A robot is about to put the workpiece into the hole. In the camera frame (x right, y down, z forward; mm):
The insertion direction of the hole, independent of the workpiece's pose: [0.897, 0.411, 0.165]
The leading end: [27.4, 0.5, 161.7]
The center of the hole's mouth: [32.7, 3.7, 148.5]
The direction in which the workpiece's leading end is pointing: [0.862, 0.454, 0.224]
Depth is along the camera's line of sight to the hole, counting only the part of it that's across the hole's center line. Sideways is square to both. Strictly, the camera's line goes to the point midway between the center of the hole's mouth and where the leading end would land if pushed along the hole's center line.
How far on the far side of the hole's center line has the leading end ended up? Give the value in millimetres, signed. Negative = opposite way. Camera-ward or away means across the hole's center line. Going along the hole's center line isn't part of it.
14.1

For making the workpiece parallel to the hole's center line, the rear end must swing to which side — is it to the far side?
yes

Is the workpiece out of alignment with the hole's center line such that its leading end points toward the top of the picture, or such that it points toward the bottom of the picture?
down
